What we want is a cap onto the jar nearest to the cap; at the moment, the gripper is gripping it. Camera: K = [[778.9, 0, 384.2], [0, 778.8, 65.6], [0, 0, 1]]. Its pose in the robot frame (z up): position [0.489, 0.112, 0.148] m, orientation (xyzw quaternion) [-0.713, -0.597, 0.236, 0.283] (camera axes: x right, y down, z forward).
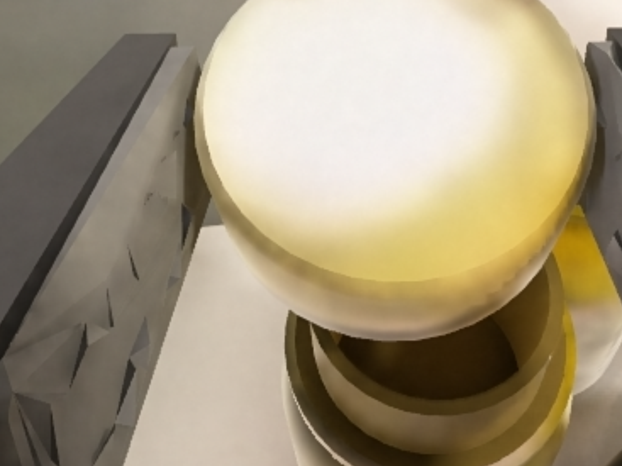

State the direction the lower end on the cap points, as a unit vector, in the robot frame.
[-0.22, 0.03, -0.98]
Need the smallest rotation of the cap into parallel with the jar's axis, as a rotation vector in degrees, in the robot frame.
[-2, -13, 0]
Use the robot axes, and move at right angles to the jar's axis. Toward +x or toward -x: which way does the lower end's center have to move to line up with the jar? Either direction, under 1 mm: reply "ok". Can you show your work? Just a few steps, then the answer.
Move to the right ≈ 4.7 mm, along [0.25, 0.97, 0.00]
Move away from the viewer ≈ -3.9 mm, along [-0.97, 0.25, 0.00]
x: 4.7 × 0.25 + -3.9 × -0.97 = 5.0 mm
=> +x
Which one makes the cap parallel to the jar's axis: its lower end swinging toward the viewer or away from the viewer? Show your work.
If it were straight, the cap would be seen about 36° from end-on
It's seen about 23° from end-on
Its top leans 36 - 23 = 13° toward the viewer, so its lower end points away from the viewer
=> Toward
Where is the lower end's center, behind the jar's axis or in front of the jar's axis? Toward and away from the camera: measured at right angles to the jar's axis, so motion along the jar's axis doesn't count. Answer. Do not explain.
Behind
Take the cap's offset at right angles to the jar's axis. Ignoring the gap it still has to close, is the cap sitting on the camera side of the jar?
No
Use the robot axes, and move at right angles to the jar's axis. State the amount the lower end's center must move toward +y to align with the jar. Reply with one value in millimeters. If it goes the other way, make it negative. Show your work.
Move to the right ≈ 4.7 mm, along [0.25, 0.97, 0.00]
Move away from the viewer ≈ -3.9 mm, along [-0.97, 0.25, 0.00]
y: 4.7 × 0.97 + -3.9 × 0.25 = 3.6 mm
=> 3.6
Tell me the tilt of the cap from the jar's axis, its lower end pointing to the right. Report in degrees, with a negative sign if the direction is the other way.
-1
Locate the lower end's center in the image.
(392, 165)
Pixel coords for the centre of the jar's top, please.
(434, 283)
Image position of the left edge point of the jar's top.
(306, 274)
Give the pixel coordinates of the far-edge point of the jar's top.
(438, 176)
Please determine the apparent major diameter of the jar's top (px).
260 px
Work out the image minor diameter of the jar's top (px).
236 px
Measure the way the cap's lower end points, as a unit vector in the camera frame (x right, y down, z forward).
[-0.01, 0.51, 0.86]
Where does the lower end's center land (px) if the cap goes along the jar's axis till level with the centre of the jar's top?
(391, 246)
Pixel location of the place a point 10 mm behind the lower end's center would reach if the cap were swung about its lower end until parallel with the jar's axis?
(393, 93)
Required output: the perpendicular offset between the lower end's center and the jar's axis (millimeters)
6.1 mm
